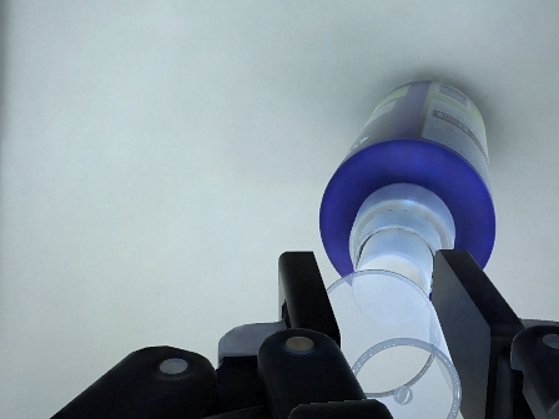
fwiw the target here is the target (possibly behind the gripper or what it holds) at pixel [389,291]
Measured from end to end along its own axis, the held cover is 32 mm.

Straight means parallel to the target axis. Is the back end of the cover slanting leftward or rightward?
It slants rightward.

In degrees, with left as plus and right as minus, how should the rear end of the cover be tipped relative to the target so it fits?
+13°

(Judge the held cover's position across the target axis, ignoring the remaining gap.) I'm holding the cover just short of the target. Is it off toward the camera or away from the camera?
It's off toward the camera.

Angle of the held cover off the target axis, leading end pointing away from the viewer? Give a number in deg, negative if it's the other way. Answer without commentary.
9

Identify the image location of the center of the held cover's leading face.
(373, 333)

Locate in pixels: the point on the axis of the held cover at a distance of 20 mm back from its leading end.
(391, 369)

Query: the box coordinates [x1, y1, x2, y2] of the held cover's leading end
[307, 268, 438, 396]

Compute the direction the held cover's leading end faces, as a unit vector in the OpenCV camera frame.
[-0.01, -0.07, 1.00]

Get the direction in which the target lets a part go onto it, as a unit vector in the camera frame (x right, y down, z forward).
[0.24, -0.17, 0.95]

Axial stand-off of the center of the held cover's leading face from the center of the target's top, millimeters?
28.3 mm

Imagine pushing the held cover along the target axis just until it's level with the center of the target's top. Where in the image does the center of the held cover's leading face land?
(386, 282)

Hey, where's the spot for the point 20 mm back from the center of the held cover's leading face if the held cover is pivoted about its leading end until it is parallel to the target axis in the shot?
(361, 380)
